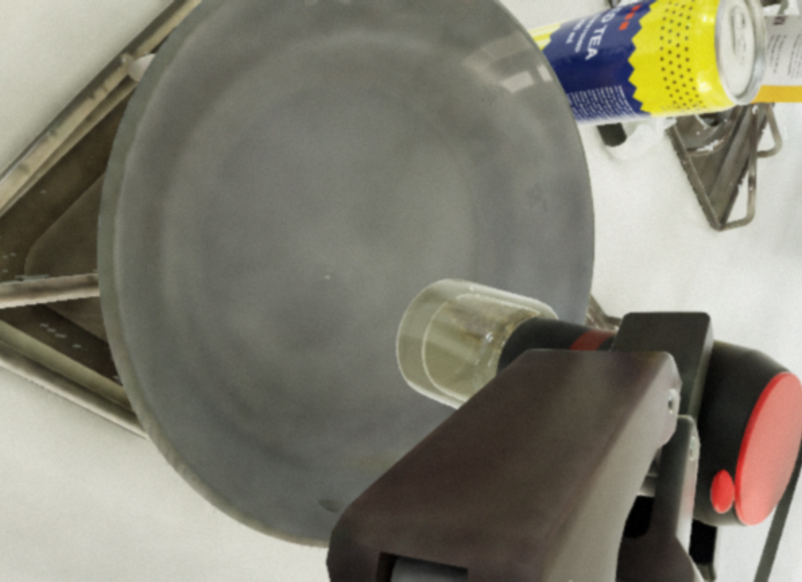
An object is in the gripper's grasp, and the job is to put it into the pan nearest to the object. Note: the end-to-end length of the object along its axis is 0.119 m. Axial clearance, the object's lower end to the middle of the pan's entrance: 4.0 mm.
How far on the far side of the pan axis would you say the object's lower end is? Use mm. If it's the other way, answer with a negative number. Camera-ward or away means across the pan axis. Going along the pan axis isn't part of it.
6.7
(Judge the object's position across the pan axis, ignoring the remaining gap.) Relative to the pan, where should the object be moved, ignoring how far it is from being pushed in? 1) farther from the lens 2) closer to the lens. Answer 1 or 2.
2
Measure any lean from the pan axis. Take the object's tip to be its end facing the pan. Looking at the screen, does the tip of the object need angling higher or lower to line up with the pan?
Lower
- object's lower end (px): (441, 335)
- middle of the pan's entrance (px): (430, 258)
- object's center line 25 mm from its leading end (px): (489, 352)
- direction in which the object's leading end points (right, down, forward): [-0.72, -0.18, 0.67]
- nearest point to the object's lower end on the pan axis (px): (438, 259)
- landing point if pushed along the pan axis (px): (433, 334)
